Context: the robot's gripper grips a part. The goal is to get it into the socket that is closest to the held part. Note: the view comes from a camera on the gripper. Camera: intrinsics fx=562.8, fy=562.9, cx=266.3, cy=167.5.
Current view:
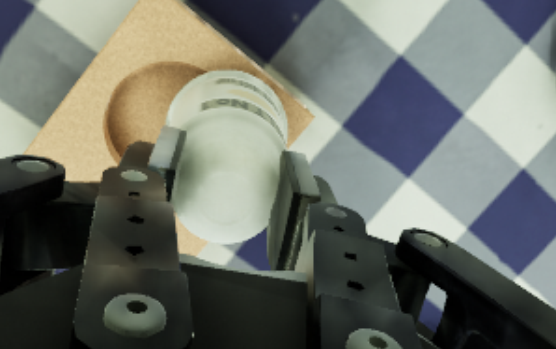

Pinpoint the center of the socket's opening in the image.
(171, 128)
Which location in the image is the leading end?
(227, 130)
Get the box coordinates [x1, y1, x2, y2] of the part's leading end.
[166, 69, 287, 186]
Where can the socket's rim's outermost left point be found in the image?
(103, 130)
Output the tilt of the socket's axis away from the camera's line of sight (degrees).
15
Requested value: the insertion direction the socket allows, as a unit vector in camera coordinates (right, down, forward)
[-0.13, -0.32, 0.94]
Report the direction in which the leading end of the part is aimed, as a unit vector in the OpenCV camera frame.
[-0.06, -0.31, 0.95]
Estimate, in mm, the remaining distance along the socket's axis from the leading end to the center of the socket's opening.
Hard to tell when looking along the axis: roughly 0 to 6 mm. A look from the side would settle it.
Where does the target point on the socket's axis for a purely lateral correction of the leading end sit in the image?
(171, 130)
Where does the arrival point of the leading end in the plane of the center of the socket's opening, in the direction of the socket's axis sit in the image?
(226, 128)
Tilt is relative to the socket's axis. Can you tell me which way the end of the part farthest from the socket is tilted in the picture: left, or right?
Left
